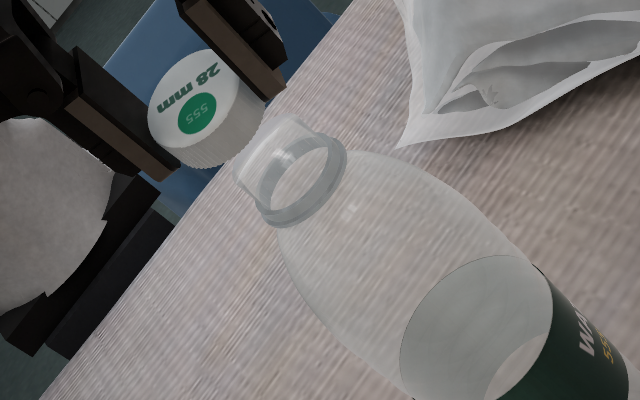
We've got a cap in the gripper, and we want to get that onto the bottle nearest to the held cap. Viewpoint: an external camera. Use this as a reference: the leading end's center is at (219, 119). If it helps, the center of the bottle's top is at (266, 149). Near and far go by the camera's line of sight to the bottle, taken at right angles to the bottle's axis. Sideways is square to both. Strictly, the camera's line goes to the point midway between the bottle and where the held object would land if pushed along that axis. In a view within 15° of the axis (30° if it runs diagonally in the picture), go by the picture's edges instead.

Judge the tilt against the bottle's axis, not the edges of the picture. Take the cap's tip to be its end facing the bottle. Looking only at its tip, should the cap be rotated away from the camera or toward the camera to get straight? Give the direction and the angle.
Toward the camera, 17°
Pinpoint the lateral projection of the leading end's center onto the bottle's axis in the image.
(224, 112)
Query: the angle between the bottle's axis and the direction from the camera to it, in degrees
63 degrees
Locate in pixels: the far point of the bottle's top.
(250, 135)
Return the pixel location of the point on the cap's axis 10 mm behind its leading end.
(197, 100)
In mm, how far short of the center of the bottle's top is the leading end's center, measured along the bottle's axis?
17.1 mm
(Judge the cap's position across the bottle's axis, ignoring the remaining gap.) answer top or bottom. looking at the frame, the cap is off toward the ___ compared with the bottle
bottom
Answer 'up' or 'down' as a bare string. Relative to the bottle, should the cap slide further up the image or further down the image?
up
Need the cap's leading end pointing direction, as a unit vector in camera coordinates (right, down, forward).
[0.50, 0.42, 0.75]
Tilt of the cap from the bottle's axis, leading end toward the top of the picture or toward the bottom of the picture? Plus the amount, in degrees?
up, 1 degree
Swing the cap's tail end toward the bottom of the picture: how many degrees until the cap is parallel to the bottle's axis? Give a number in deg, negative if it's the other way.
-1
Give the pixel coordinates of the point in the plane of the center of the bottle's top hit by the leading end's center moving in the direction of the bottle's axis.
(260, 156)
